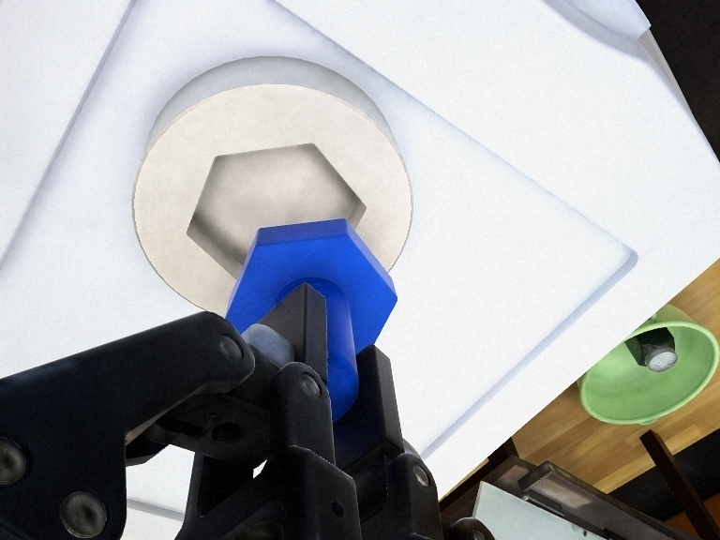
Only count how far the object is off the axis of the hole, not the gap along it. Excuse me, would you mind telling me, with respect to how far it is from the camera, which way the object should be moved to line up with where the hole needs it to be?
Nearer the camera
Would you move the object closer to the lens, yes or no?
Yes
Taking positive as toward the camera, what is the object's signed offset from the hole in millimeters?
-16.1 mm
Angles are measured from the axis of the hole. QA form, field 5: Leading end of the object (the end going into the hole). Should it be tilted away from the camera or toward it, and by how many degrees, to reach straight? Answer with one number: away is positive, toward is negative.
-11°
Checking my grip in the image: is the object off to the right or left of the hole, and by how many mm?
Right, 8.9 mm
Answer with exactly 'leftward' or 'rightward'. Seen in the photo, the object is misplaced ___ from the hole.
rightward
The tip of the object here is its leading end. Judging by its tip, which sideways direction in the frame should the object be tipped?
Left
